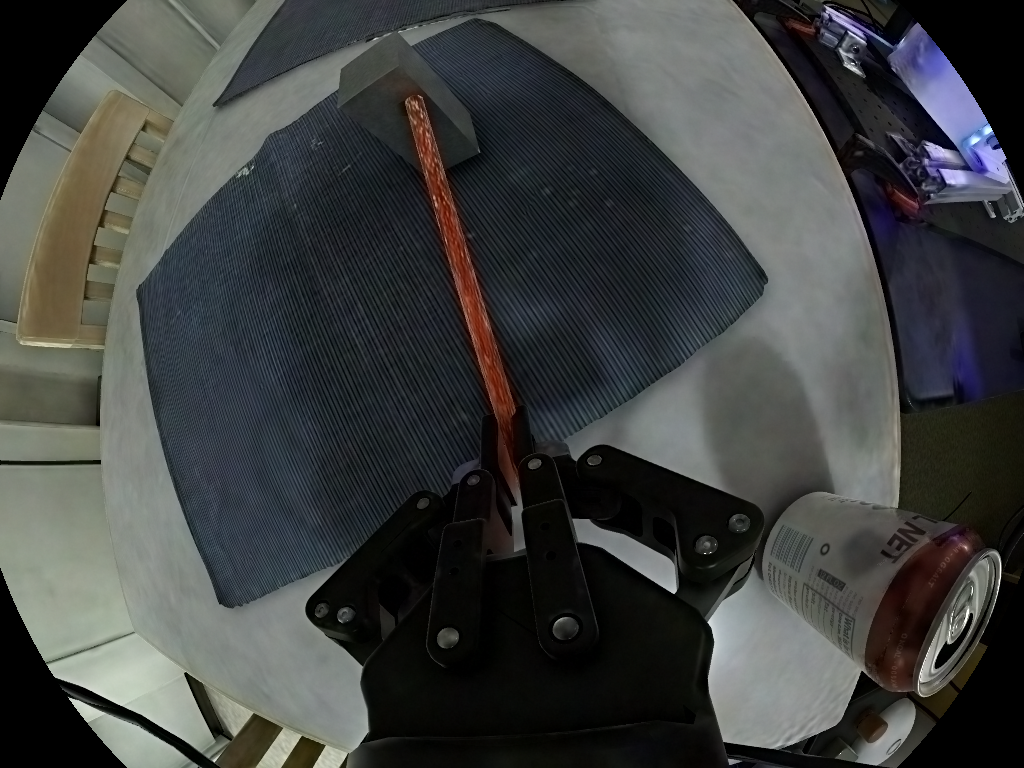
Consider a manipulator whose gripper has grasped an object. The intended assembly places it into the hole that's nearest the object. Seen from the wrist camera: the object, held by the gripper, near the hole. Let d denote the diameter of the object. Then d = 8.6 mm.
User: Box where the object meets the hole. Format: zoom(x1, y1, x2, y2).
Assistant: zoom(370, 50, 470, 150)
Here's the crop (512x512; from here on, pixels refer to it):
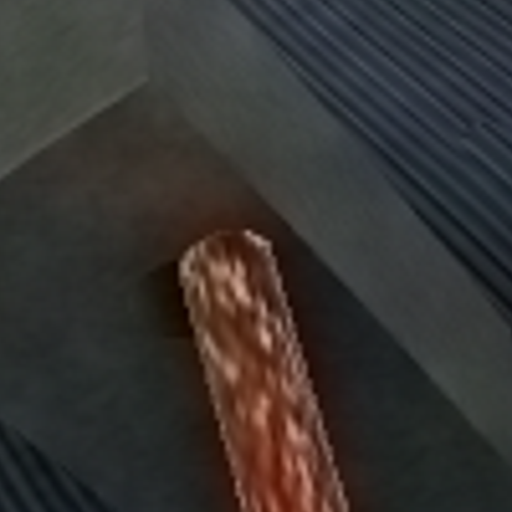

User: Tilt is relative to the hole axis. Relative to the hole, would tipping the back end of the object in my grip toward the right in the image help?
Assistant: No

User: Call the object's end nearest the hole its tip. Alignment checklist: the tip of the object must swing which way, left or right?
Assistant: right

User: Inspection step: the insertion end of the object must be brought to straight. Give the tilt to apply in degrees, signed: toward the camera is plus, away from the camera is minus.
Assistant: -13°

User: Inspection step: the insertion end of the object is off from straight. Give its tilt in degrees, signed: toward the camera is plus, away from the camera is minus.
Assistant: 13°

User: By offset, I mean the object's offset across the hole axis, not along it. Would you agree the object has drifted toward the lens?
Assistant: Yes

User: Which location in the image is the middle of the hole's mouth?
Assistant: (184, 299)

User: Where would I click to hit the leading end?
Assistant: (224, 258)

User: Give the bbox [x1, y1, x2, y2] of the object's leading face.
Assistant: [178, 228, 269, 286]

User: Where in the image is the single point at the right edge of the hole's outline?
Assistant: (238, 290)

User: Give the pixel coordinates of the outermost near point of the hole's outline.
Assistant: (179, 259)

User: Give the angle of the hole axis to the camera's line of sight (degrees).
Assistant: 38 deg

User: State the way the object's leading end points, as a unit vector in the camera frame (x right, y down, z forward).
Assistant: [-0.29, -0.95, -0.11]

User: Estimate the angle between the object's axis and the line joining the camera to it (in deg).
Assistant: 50 deg

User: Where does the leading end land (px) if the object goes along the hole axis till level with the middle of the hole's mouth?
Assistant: (222, 243)
